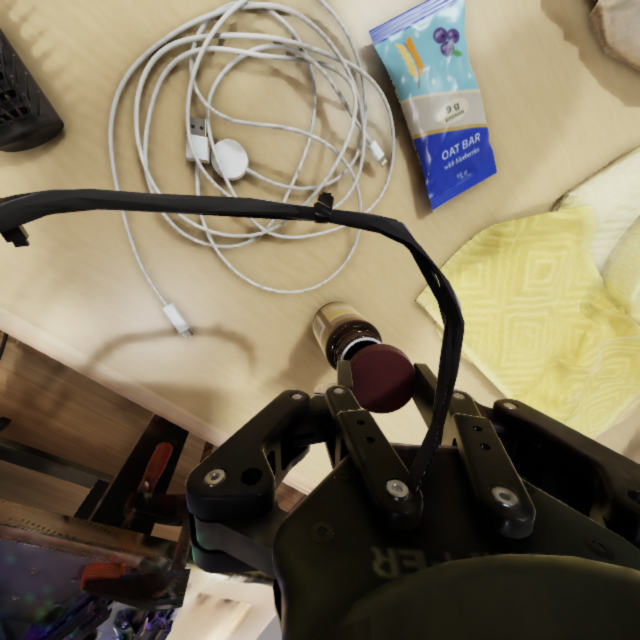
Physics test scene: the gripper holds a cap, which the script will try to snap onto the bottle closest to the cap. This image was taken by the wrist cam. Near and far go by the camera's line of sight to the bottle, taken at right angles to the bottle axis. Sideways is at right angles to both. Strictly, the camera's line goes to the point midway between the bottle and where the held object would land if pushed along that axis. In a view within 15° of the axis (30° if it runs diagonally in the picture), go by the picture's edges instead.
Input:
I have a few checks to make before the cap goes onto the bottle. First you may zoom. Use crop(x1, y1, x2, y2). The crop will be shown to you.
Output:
crop(310, 300, 430, 420)
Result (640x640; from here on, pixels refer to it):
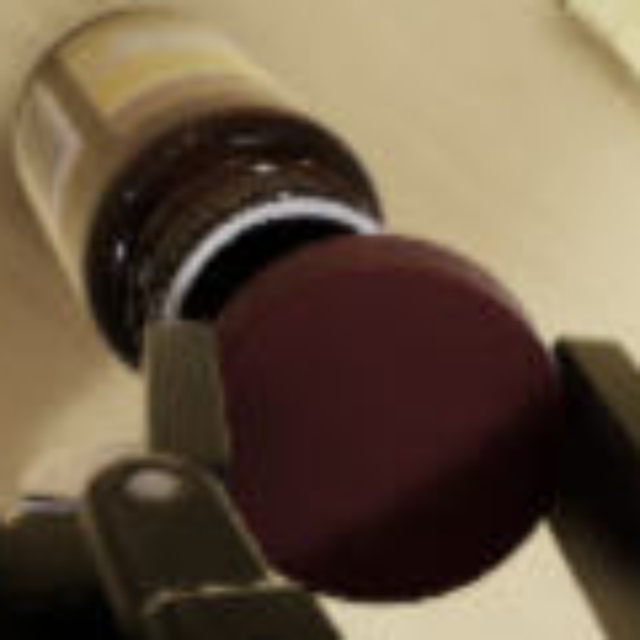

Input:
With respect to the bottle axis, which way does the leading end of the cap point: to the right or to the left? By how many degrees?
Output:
8 deg right

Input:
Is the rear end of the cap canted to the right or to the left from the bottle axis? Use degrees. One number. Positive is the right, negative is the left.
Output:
-8

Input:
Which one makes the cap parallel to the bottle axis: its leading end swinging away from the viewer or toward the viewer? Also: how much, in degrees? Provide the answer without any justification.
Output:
12 deg toward

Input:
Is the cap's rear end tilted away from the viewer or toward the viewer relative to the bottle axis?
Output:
Toward

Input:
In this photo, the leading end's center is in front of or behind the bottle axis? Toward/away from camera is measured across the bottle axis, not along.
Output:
In front

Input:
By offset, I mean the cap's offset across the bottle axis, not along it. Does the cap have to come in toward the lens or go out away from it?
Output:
out

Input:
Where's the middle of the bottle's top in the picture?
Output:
(289, 324)

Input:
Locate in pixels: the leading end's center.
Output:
(368, 401)

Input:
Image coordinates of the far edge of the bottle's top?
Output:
(358, 409)

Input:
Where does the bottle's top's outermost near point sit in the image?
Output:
(216, 232)

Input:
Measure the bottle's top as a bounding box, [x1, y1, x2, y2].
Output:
[162, 202, 412, 440]

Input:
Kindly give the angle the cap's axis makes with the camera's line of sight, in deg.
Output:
26

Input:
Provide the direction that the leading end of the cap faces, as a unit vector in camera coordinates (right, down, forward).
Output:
[0.05, -0.23, 0.97]

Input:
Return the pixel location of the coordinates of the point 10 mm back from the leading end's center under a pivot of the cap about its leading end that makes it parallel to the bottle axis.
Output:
(405, 446)

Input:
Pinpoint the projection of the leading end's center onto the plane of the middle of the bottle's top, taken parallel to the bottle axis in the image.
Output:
(289, 303)

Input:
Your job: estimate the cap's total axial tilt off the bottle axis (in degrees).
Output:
15
